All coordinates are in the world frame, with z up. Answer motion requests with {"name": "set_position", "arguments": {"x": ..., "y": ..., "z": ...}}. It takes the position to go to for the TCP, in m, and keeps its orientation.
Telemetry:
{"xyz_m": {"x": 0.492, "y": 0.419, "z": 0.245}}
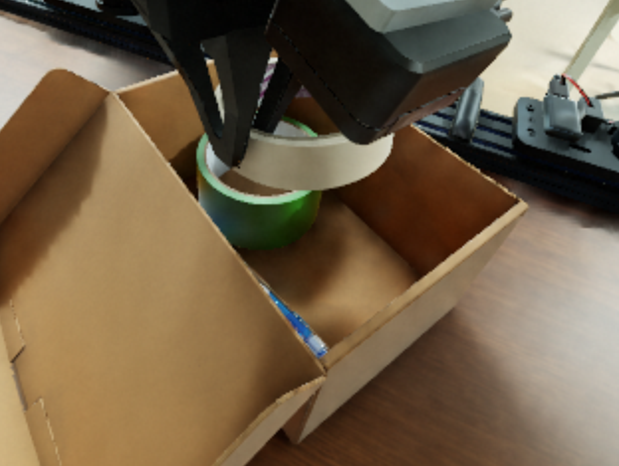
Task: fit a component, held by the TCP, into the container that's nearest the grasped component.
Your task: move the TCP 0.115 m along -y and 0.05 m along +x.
{"name": "set_position", "arguments": {"x": 0.542, "y": 0.304, "z": 0.245}}
